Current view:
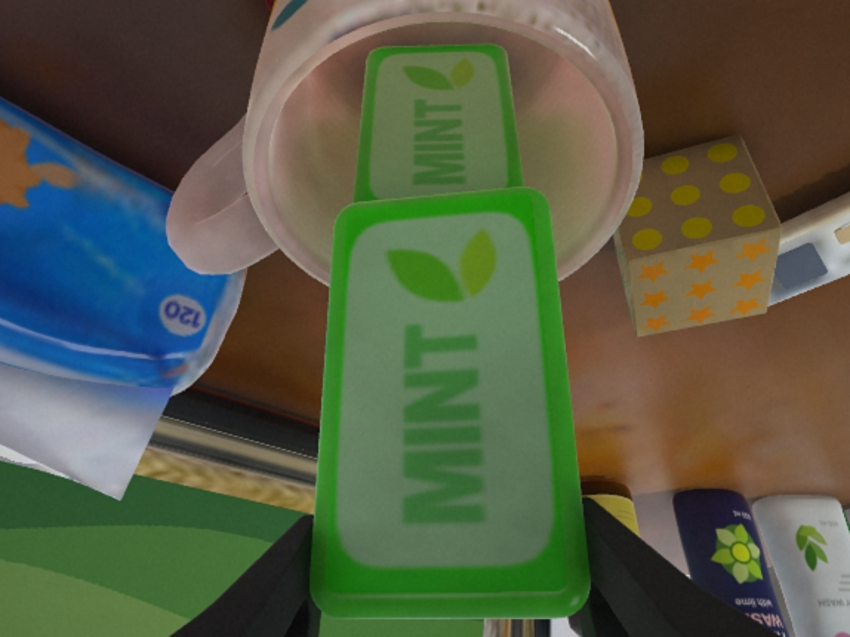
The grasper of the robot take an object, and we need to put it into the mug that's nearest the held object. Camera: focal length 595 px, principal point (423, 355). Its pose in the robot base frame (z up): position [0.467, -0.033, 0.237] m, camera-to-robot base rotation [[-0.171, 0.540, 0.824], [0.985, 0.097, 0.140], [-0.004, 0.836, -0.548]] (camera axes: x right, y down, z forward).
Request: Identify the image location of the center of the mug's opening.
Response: (441, 200)
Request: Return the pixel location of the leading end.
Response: (443, 219)
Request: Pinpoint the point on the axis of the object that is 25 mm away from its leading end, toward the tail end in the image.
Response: (445, 313)
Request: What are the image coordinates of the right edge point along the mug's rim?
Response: (619, 195)
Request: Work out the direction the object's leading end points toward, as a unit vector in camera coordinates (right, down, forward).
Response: [0.00, -0.92, 0.40]
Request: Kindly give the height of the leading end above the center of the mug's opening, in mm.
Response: 6.3
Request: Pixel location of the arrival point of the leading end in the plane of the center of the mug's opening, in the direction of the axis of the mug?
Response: (443, 200)
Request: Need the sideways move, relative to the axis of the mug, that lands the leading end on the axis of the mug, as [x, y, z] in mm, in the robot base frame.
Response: [-0.1, -0.4, 0.0]
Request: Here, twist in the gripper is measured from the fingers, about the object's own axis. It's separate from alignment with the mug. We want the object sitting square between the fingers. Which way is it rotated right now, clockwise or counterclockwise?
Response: Right now it's rotated counterclockwise, by 6°.
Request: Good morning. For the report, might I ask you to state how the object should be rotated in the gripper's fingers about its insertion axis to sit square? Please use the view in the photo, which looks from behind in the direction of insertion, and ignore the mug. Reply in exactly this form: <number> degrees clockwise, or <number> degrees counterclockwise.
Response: 6 degrees clockwise
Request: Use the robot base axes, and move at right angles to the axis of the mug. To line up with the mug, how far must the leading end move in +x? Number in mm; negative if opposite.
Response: -0.1
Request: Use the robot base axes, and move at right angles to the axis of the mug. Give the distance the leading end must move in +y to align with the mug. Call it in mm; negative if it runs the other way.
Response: -0.4
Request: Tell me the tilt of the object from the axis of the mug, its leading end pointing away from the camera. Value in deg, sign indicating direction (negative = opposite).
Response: -10
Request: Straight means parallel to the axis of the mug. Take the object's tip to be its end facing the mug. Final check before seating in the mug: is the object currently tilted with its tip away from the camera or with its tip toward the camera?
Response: It is tilted with its tip 10° toward the camera.
